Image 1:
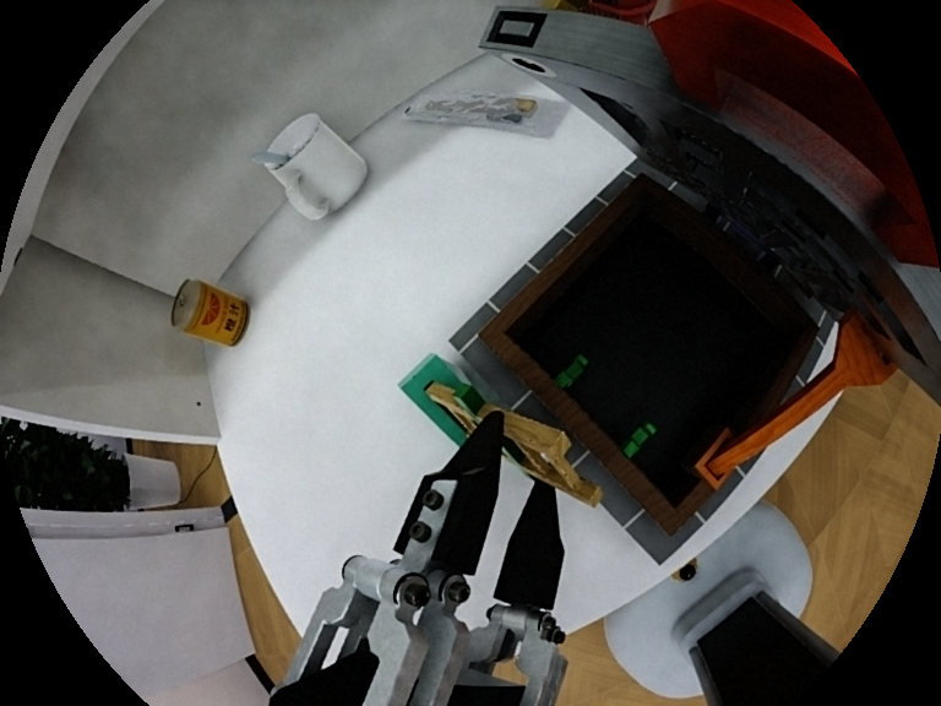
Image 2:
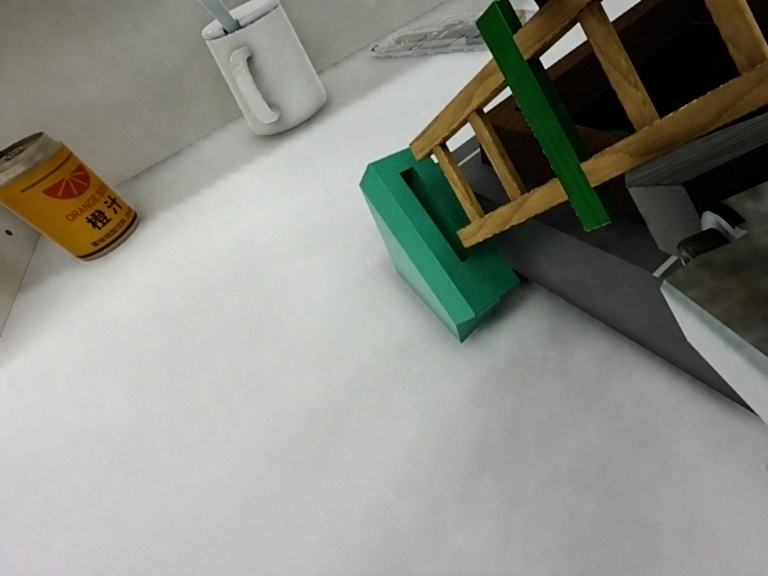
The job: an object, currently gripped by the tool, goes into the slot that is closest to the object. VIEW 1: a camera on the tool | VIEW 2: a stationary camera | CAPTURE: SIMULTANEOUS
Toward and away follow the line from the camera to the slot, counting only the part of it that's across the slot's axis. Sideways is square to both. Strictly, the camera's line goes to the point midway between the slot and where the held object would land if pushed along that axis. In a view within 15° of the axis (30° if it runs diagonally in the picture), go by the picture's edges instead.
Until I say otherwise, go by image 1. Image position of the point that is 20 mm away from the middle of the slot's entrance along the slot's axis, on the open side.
(464, 419)

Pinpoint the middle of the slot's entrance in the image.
(453, 410)

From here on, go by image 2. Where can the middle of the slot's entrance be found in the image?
(437, 213)

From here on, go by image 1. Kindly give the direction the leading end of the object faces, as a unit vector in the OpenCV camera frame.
[-0.52, -0.09, 0.85]

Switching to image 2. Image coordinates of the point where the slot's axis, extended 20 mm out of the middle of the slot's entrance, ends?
(462, 185)

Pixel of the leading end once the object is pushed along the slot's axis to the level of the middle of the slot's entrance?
(430, 208)

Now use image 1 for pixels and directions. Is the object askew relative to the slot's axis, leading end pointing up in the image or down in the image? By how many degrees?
Up, 2 deg

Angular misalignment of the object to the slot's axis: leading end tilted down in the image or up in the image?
Up

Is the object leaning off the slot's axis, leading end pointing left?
Yes

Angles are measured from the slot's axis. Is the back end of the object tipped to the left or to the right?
right

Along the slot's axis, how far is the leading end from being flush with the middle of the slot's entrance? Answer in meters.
0.0105 m

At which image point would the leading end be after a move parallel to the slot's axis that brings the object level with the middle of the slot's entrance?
(448, 408)

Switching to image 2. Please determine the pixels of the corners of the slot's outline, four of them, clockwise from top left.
(398, 173), (413, 166), (475, 254), (462, 262)

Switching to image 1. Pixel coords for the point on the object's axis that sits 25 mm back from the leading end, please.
(478, 425)

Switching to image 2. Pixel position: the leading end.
(442, 194)

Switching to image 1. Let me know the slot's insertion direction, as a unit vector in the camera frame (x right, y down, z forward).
[-0.35, -0.06, 0.94]

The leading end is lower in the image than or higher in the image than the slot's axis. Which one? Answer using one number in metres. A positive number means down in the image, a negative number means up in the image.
-0.0014

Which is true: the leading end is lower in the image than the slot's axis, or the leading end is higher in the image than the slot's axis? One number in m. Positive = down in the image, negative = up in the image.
-0.0014

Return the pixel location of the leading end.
(453, 412)
